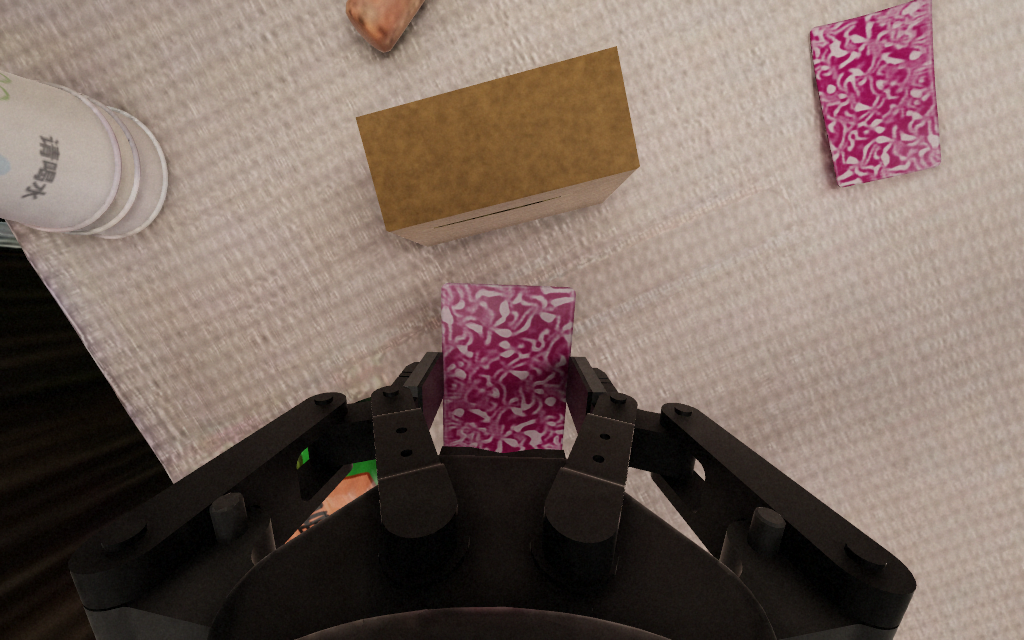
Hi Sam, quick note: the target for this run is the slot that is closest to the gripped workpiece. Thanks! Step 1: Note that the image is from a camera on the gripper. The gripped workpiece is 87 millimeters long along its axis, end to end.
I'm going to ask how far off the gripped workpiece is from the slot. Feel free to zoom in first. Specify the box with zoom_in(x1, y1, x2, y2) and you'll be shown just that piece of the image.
zoom_in(280, 120, 670, 510)
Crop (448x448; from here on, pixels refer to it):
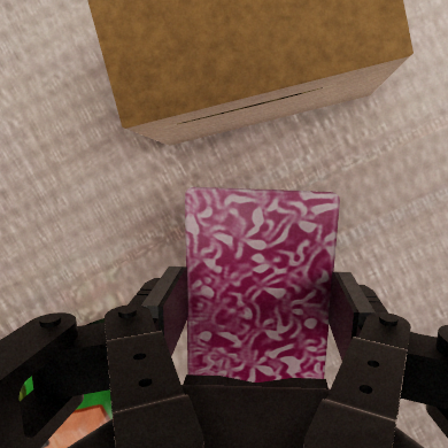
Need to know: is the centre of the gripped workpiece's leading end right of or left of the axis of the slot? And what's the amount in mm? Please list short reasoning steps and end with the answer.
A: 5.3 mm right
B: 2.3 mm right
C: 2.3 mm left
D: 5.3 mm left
Leading end at (262,189), slot at (249,106)
Gap along the axis ≈ 32.4 mm
Pushed straight in, it lands at (241,100)
Its miss has a component of 6.1 px left
Scale that way ≈ 2.68 px/mm
Offset = 6.1 / 2.68 = 2.3 mm
So: C
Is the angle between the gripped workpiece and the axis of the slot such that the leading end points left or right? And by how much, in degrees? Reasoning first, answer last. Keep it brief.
Leading end at (262,189)
50 mm back along its center line: (258,313)
If it were straight, that would be at (293,318)
The difference has a component of 34.1 px left
At about 2.57 px/mm, that's 34.1 / 2.57 = 13.3 mm
Its rear end leans asin(13.3 / 50) = 15° that way, so its leading end points right
So: right, 15°
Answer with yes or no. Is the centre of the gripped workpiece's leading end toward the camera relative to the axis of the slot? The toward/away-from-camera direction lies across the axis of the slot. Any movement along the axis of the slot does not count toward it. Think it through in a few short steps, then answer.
Leading end at (262,189), slot at (249,106)
Gap along the axis ≈ 32.4 mm
Pushed straight in, it lands at (241,100)
Its miss has a component of 7.6 px toward the camera
Scale that way ≈ 0.6 px/mm
Offset = 7.6 / 0.6 = 12.7 mm
So: yes
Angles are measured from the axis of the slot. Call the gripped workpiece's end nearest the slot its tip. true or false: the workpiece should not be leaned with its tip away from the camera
false
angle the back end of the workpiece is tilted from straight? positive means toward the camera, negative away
-10°
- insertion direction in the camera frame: [-0.23, -0.97, -0.10]
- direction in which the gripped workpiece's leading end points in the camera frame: [0.04, -0.96, -0.26]
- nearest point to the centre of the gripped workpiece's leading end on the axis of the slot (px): (268,188)
